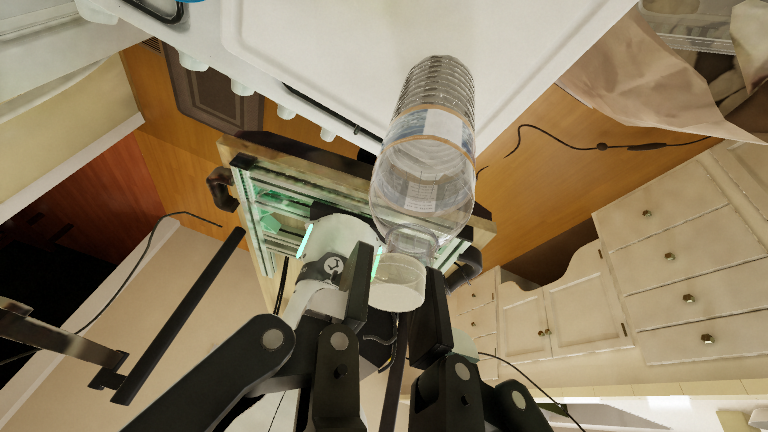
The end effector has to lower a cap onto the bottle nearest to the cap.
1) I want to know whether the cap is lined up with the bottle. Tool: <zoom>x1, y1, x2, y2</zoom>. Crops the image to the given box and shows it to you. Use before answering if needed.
<zoom>310, 200, 470, 360</zoom>
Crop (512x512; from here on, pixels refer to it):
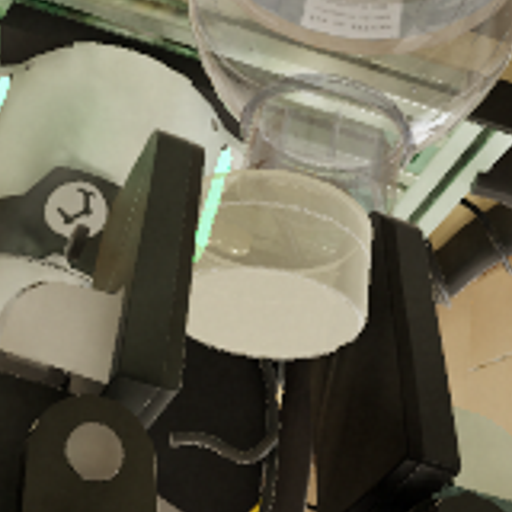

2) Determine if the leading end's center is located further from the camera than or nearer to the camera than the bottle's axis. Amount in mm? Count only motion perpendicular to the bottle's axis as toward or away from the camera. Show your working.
Leading end at (270, 226), bottle at (315, 195)
Gap along the axis ≈ 12.8 mm
Pushed straight on, it lands at (285, 149)
Its miss has a component of 39.0 px nearer to the camera
Scale that way ≈ 3.64 px/mm
Offset = 39.0 / 3.64 = 10.7 mm
Final answer: nearer, 10.7 mm

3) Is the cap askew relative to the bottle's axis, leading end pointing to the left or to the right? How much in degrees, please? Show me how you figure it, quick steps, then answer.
Leading end at (270, 226)
10 mm back along its center line: (262, 293)
If it were straight, that would be at (256, 293)
The difference has a component of 6.8 px to the right
At about 7.76 px/mm, that's 6.8 / 7.76 = 0.9 mm
Its tail end leans asin(0.9 / 10) = 5° that way, so its leading end points to the left
Final answer: left, 5°

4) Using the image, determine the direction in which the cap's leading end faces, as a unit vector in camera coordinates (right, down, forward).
[0.12, -0.74, 0.66]

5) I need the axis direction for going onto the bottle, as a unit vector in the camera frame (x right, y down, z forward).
[0.21, -0.74, 0.64]
